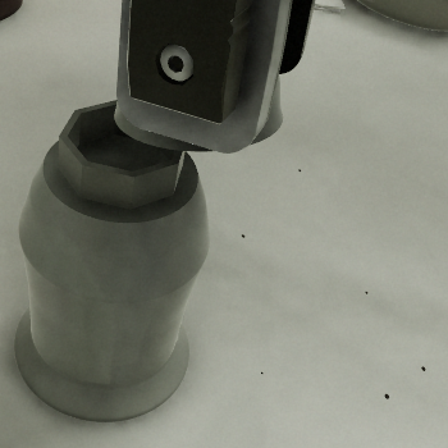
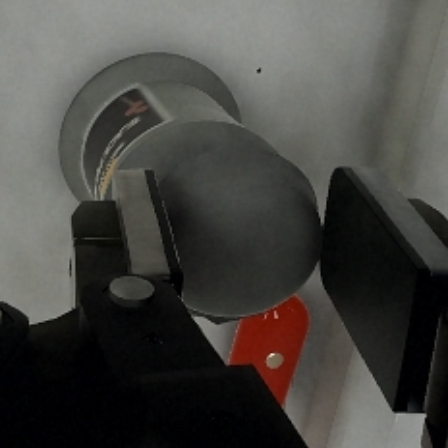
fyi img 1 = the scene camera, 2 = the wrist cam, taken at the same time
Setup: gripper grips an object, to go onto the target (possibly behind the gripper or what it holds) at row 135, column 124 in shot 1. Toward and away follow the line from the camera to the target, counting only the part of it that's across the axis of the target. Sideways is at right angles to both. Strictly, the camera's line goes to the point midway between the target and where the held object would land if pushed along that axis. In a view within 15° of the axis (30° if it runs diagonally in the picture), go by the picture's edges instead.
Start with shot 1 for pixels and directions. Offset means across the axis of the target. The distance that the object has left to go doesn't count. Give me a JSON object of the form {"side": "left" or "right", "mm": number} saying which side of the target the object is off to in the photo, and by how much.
{"side": "right", "mm": 12.7}
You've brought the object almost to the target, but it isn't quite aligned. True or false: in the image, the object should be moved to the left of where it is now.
True
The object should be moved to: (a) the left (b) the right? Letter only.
a
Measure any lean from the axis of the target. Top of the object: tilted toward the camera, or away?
Away
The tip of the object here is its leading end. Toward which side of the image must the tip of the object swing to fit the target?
Left
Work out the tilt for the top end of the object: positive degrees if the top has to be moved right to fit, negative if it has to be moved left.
+8°
